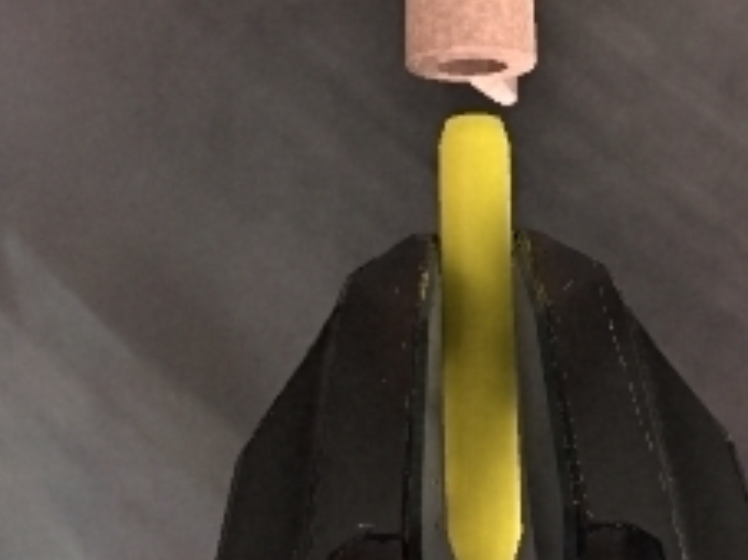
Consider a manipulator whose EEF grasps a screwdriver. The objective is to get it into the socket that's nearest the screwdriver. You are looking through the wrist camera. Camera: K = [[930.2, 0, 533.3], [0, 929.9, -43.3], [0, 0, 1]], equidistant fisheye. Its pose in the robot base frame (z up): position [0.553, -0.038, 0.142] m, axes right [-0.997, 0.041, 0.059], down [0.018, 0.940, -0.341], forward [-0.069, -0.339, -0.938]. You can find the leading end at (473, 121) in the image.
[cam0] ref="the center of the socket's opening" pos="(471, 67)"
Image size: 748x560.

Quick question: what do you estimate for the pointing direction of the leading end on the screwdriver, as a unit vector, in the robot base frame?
[-0.01, -1.00, -0.08]
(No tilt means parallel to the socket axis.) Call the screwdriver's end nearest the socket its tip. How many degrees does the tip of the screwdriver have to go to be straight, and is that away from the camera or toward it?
5°, toward the camera
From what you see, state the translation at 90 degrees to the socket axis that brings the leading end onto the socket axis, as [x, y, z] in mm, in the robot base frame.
[0.2, 0.0, -2.7]
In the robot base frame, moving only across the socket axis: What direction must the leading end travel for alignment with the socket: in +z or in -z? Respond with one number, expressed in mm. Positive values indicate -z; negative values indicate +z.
3
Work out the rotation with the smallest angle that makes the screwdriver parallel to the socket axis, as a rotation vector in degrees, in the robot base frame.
[-5, 0, 1]
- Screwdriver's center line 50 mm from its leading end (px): (484, 532)
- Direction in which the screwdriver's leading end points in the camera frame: [-0.03, -0.91, 0.41]
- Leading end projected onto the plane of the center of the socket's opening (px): (472, 62)
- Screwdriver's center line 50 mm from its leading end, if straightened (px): (488, 525)
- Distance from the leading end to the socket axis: 3 mm
